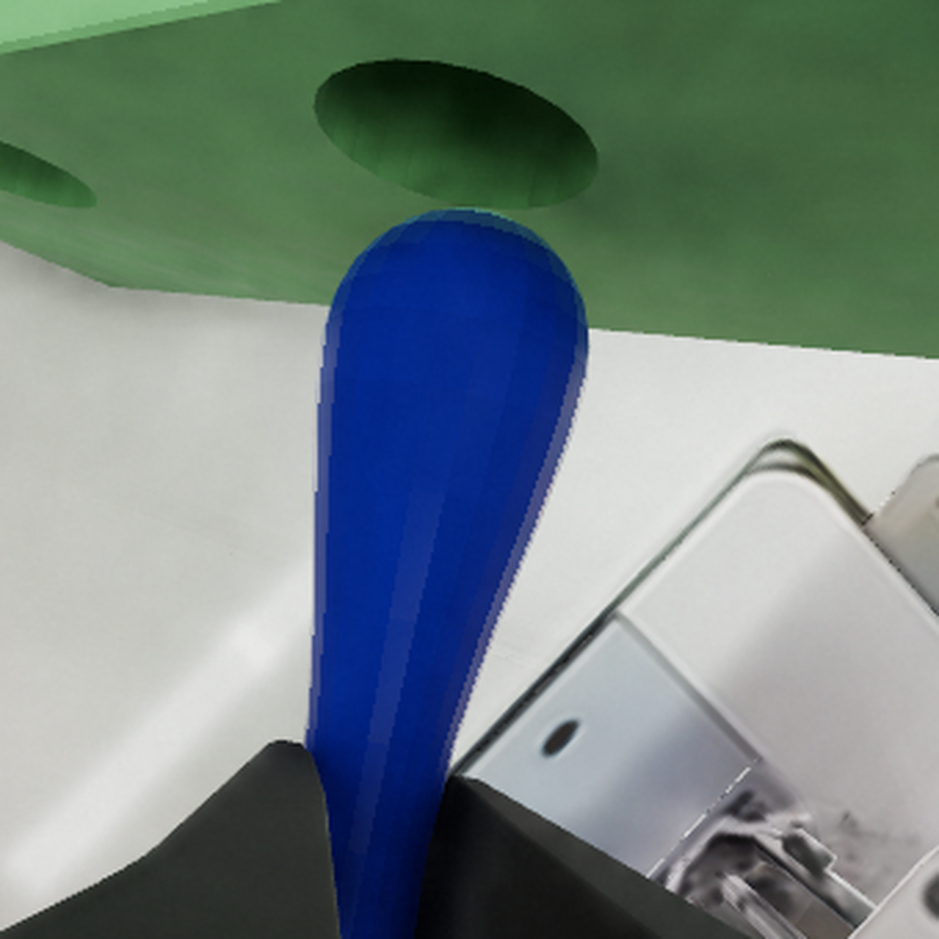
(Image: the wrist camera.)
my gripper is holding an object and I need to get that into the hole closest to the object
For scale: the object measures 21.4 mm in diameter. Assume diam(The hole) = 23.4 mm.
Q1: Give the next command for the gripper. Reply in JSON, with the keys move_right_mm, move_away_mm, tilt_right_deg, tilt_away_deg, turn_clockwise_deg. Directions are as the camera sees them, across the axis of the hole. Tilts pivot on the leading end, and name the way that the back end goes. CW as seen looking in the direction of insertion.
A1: {"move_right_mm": -3.5, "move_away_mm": 0.1, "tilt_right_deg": -2, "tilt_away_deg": 5, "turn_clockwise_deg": 0}
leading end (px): (480,223)
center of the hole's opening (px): (454,146)
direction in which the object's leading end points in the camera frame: [0.20, -0.98, 0.05]
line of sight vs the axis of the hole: 66°
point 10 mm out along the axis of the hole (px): (426,267)
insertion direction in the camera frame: [0.23, -0.97, -0.04]
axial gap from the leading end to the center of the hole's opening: 5.6 mm
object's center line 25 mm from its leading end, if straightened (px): (410,520)
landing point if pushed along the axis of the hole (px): (496,156)
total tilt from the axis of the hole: 6°
